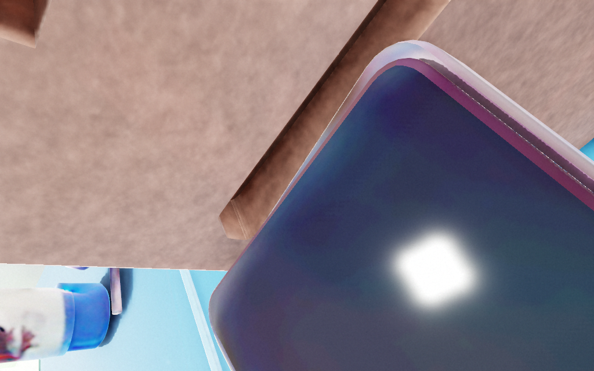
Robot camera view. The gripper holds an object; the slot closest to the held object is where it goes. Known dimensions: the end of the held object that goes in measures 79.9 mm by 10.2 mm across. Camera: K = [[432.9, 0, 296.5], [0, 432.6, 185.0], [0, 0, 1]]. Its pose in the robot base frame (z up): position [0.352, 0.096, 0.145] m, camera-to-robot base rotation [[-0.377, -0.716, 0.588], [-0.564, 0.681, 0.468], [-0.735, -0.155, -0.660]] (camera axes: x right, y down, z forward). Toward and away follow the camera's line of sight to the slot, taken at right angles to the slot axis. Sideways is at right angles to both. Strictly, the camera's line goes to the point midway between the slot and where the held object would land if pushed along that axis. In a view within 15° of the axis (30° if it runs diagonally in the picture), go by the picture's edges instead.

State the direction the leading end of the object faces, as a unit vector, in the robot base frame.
[0.98, 0.08, 0.16]
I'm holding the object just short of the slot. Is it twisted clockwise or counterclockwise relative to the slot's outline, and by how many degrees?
Counterclockwise, 1.6 degrees.
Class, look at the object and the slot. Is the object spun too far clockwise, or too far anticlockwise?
anticlockwise
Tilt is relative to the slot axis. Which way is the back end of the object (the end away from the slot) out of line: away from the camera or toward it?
Away from the camera
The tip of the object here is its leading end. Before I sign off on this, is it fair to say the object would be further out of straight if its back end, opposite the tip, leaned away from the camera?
Yes
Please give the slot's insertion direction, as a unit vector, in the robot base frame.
[1.00, 0.00, 0.00]
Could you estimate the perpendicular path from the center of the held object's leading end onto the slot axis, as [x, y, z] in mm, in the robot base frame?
[0.0, -13.0, -7.8]
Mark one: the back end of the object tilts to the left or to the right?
right
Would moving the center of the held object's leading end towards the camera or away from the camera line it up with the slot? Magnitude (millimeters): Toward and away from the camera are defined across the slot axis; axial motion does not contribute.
0.2 mm towards
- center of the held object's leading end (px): (284, 195)
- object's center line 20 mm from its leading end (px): (340, 271)
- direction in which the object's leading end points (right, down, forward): [-0.53, -0.68, 0.51]
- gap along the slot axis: 12.8 mm
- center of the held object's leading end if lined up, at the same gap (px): (348, 158)
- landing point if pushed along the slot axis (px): (263, 153)
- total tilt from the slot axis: 10.0°
